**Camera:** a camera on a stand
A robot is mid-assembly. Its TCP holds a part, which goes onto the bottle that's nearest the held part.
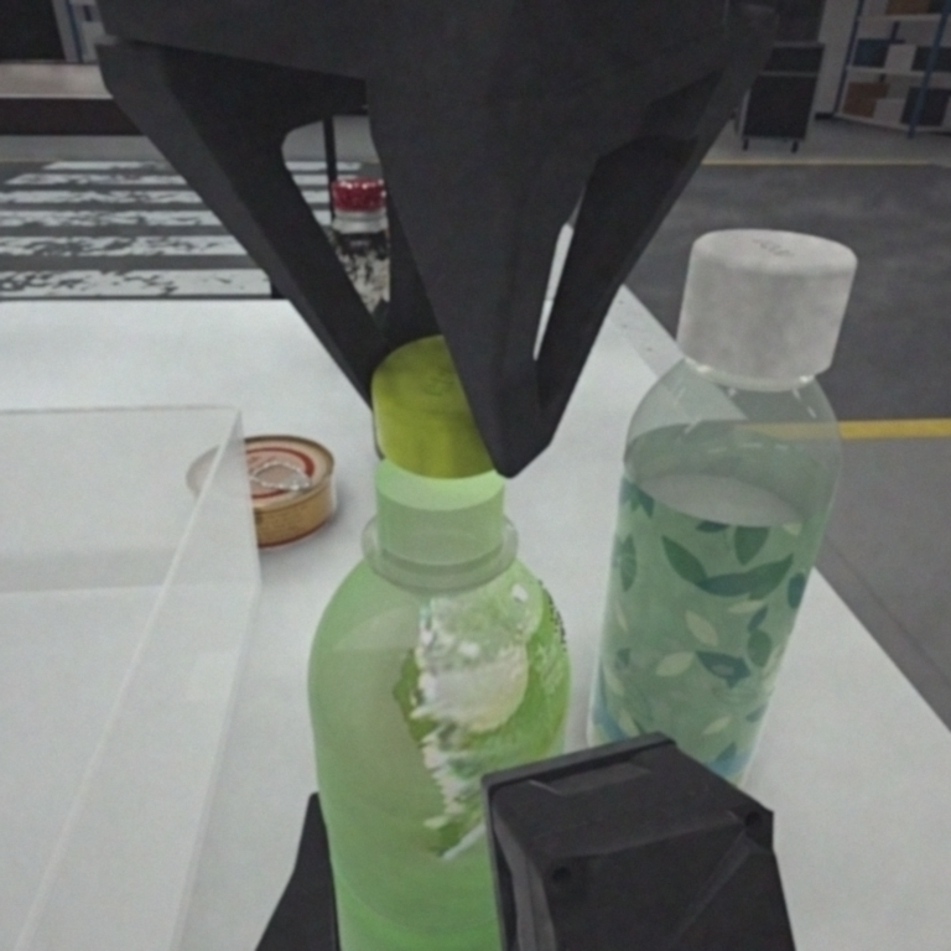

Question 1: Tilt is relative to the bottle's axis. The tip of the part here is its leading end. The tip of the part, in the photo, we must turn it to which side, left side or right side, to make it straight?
left
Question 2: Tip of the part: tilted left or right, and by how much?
Right by 2.5°
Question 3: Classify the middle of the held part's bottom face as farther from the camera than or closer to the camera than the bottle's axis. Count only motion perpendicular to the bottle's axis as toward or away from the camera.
farther
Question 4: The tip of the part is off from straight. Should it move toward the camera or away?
toward
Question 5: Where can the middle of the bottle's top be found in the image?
(440, 473)
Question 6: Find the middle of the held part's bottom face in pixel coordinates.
(452, 429)
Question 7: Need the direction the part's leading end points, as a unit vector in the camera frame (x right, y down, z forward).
[0.02, 0.75, 0.66]
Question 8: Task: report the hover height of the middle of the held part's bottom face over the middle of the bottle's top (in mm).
6
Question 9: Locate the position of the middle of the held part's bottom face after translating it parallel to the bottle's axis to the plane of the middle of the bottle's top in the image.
(452, 454)
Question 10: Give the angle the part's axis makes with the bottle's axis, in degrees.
10.7
